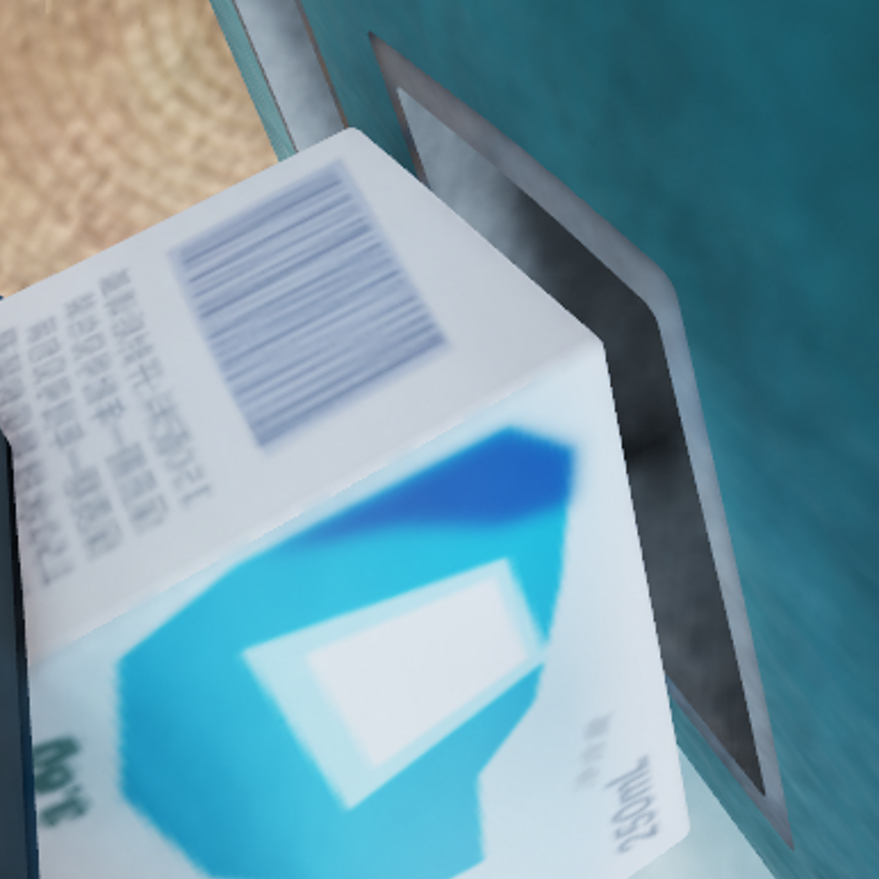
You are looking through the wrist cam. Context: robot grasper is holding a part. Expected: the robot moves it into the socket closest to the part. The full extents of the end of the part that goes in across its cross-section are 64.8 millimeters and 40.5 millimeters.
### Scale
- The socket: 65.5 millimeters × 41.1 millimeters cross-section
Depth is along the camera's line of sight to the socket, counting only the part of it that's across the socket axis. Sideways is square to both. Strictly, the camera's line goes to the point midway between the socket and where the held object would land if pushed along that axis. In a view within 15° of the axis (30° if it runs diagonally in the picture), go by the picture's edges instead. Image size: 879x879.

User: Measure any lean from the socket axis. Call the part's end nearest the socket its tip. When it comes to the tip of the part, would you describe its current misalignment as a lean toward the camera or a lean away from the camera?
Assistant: Away
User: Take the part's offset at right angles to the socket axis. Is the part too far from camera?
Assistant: Yes
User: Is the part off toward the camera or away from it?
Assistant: away
